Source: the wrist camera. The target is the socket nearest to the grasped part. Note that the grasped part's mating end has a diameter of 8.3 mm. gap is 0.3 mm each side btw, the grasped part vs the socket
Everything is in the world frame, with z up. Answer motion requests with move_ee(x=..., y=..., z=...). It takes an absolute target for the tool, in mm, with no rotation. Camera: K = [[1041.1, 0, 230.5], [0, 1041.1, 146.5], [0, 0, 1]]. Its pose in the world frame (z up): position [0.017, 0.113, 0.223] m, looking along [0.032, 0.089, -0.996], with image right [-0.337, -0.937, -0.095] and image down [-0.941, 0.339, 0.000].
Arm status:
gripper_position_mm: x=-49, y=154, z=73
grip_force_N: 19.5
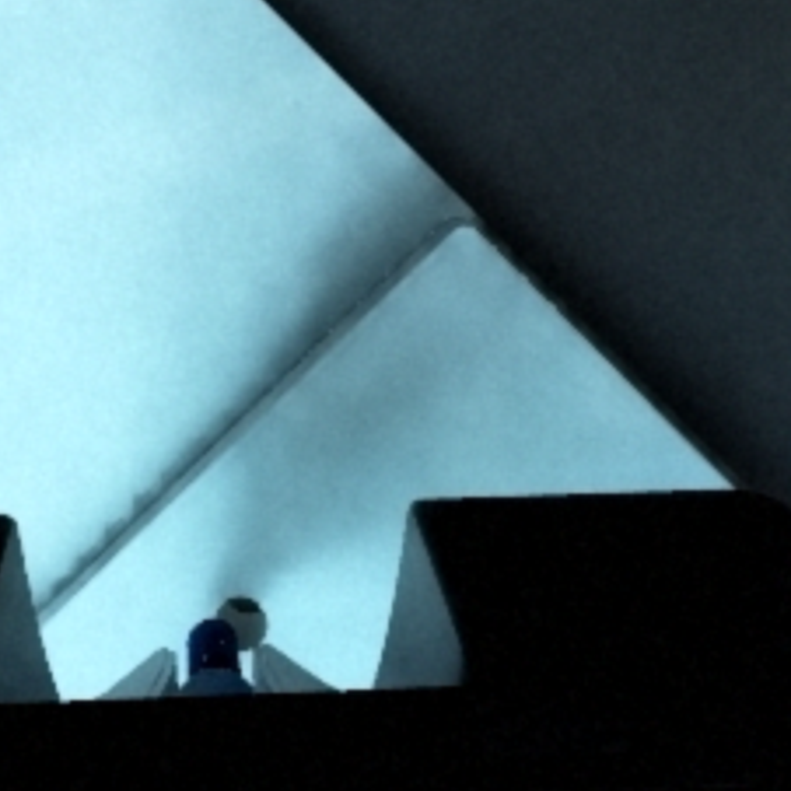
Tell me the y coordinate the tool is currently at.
154
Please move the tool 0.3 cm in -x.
move_ee(x=-52, y=154, z=73)
